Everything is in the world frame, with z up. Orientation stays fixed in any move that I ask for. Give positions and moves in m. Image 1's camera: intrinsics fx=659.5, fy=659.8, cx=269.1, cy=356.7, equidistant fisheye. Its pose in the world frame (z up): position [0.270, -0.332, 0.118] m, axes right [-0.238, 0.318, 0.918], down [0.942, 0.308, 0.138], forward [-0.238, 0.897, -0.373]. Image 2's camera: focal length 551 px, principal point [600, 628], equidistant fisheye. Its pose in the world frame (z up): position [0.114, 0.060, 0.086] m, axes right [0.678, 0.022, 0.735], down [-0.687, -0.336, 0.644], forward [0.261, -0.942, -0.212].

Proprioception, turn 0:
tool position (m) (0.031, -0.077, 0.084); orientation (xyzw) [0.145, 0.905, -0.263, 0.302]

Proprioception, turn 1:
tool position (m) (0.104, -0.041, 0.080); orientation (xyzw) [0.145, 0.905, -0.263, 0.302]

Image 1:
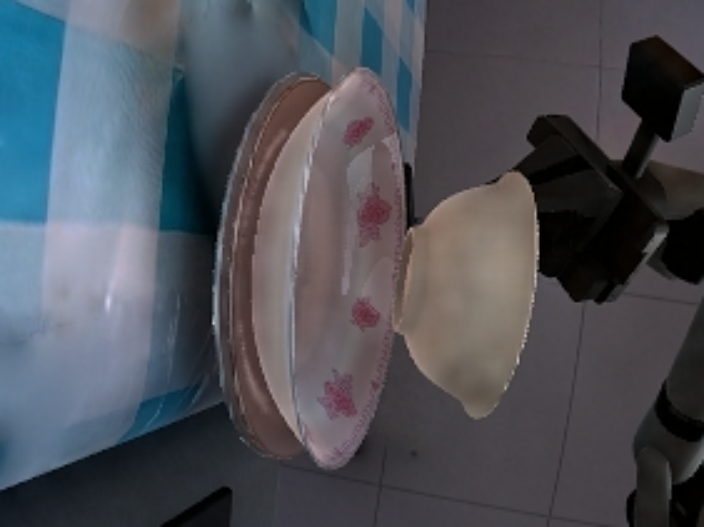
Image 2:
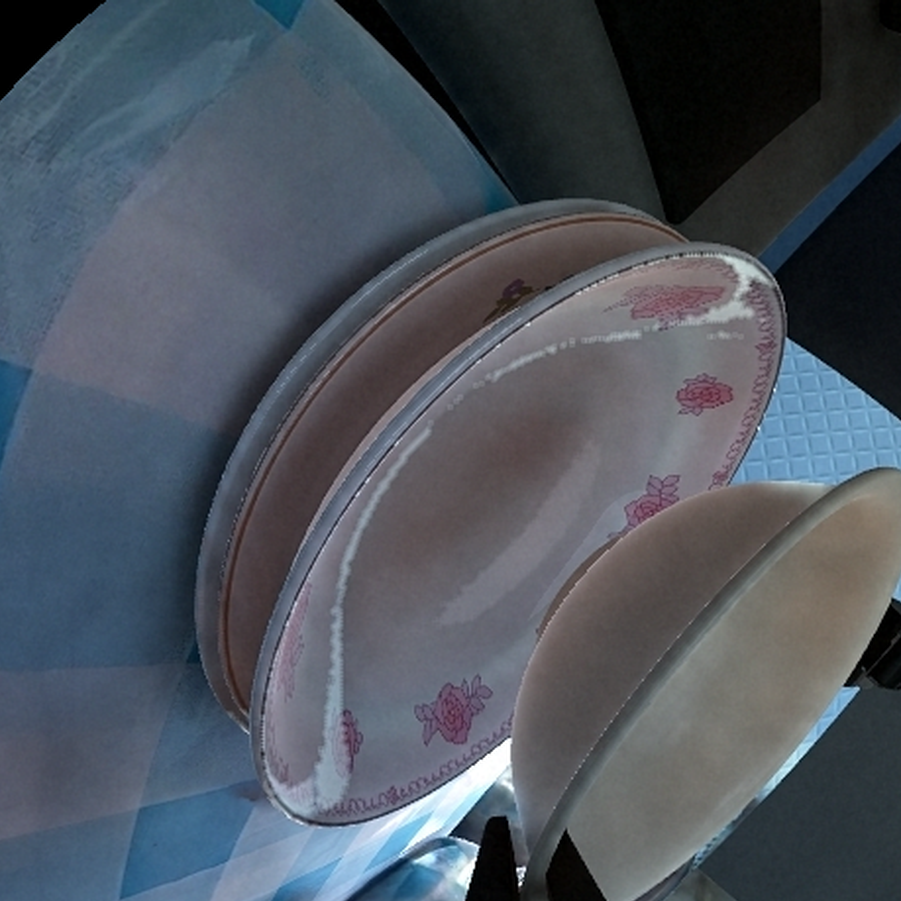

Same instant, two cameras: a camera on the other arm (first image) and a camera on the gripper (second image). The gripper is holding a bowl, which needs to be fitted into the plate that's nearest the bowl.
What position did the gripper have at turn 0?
(0.031, -0.077, 0.084)

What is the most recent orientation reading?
[0.145, 0.905, -0.263, 0.302]

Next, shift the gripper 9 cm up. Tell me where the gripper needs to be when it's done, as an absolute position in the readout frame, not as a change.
(0.104, -0.041, 0.170)
